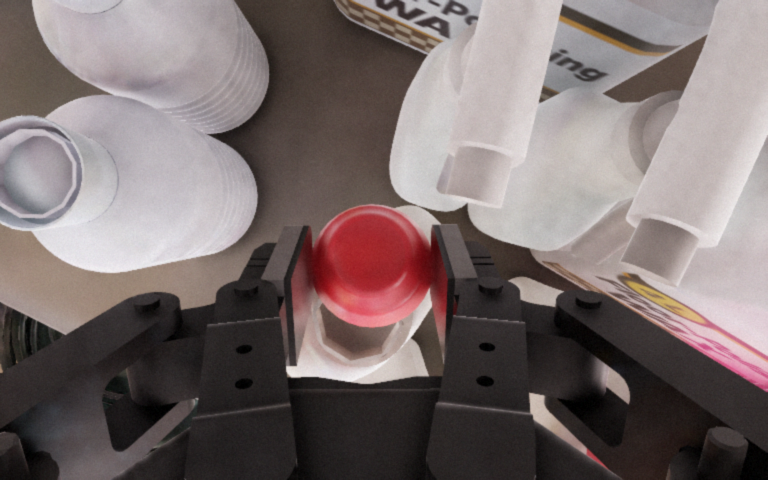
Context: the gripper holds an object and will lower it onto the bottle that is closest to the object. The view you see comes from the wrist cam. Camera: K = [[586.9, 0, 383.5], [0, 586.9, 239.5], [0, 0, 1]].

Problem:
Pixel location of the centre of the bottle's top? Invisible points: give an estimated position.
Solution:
[357, 318]

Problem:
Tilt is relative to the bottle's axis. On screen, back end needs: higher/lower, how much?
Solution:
Lower, 10°

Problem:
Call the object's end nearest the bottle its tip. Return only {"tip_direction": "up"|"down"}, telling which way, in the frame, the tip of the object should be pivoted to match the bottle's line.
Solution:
{"tip_direction": "up"}

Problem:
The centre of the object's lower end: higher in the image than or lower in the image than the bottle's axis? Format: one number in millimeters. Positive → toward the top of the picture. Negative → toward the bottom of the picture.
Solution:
17.2

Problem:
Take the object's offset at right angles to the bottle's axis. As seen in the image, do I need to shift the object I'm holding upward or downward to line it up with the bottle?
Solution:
downward

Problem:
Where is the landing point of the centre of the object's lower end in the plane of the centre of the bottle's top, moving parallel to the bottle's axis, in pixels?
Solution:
[372, 262]

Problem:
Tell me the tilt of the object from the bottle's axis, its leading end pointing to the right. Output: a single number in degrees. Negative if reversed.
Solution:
1

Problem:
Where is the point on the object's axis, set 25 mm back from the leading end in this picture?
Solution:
[369, 255]

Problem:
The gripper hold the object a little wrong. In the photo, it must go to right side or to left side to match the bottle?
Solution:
Left side

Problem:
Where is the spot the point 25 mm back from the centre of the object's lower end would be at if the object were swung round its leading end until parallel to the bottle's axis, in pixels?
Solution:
[371, 273]

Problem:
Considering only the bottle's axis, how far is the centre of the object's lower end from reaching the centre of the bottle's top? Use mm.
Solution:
Can't tell exactly from nearly end-on: probably 5 to 24 mm. A side view would help.

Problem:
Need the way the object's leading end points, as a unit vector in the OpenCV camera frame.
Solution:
[0.00, 0.14, 0.99]

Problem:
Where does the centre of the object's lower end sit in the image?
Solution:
[372, 265]
